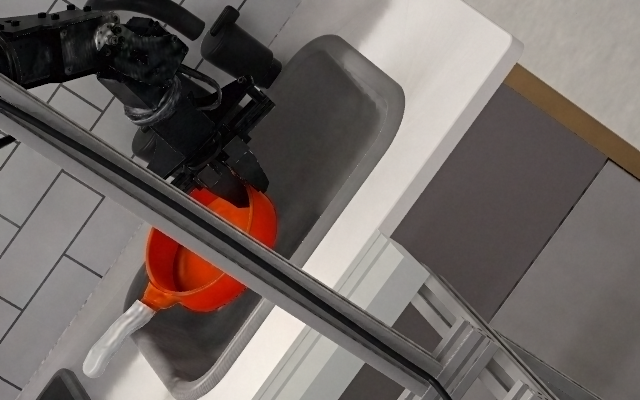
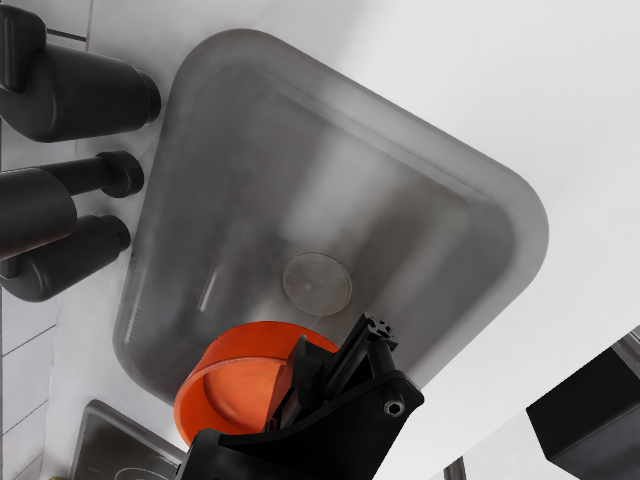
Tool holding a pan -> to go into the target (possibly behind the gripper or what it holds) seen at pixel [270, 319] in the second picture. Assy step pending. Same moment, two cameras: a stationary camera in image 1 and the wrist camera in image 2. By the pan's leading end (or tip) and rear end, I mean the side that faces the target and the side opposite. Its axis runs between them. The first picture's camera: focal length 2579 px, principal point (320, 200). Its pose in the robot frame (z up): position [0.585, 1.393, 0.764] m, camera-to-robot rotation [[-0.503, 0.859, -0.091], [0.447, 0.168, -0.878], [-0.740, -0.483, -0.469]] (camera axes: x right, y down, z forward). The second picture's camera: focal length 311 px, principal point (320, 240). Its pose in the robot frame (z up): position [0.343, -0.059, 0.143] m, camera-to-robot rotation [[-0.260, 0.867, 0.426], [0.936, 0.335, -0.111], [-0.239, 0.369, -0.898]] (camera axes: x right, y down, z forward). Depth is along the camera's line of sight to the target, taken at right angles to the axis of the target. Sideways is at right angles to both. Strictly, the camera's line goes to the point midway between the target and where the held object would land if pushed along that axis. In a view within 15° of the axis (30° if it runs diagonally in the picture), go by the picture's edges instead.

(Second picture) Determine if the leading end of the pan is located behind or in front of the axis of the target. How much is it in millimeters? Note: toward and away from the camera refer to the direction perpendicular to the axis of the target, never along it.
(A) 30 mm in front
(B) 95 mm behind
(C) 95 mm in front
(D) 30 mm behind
D
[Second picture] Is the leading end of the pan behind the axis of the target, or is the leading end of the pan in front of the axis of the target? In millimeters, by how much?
Behind, 30 mm
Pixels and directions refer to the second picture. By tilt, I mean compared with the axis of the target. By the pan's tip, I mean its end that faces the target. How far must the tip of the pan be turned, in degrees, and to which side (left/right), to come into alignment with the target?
12 degrees, right
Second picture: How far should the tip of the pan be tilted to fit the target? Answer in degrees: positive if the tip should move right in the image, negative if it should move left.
+12°
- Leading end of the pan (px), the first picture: (223, 249)
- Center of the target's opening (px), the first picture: (252, 209)
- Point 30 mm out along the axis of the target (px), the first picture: (217, 186)
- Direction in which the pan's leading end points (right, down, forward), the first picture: [0.61, 0.46, 0.65]
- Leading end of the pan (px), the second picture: (274, 384)
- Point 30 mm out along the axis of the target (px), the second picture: (245, 358)
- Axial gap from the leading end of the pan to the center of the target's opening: 11 mm
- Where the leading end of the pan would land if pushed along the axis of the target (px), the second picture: (281, 370)
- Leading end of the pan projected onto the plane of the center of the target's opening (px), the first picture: (235, 257)
